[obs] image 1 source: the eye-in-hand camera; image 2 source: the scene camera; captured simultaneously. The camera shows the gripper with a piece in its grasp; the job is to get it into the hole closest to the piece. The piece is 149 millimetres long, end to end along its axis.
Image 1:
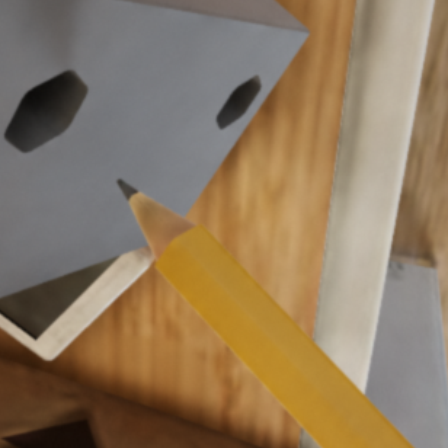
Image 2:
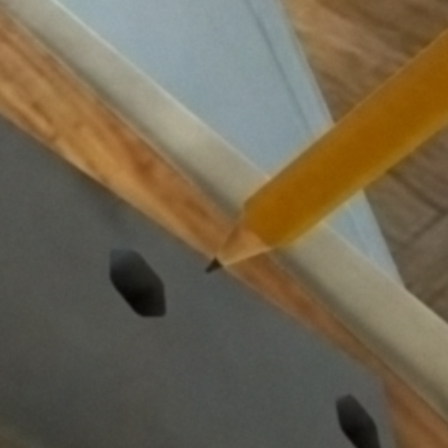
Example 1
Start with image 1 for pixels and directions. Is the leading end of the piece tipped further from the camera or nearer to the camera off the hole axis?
further
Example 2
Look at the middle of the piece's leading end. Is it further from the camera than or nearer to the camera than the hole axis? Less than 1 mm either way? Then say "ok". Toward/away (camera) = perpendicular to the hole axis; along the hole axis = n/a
further
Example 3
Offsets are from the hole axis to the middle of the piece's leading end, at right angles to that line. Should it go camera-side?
Yes.
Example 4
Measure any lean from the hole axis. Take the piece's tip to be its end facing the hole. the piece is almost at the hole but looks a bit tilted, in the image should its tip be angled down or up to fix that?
its tip should be angled down.
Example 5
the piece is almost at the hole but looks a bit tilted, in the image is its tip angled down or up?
its tip is angled up.
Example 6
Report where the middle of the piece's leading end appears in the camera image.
(118, 180)
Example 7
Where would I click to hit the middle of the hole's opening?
(47, 112)
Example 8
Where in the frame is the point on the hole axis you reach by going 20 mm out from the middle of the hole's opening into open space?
(176, 227)
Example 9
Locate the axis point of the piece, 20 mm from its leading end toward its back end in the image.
(228, 299)
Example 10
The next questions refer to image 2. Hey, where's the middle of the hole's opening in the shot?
(137, 282)
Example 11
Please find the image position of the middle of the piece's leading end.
(206, 271)
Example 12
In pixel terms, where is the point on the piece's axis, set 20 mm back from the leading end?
(311, 187)
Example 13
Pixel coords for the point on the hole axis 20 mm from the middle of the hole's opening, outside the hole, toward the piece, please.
(247, 210)
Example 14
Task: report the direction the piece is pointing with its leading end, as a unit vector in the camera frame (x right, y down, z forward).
[-0.53, 0.54, 0.66]
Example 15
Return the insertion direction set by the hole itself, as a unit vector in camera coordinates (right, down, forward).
[-0.65, 0.49, 0.58]
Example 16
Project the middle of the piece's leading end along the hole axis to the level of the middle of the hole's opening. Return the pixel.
(154, 305)
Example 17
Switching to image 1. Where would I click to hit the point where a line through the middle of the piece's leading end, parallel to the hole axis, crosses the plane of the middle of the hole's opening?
(57, 126)
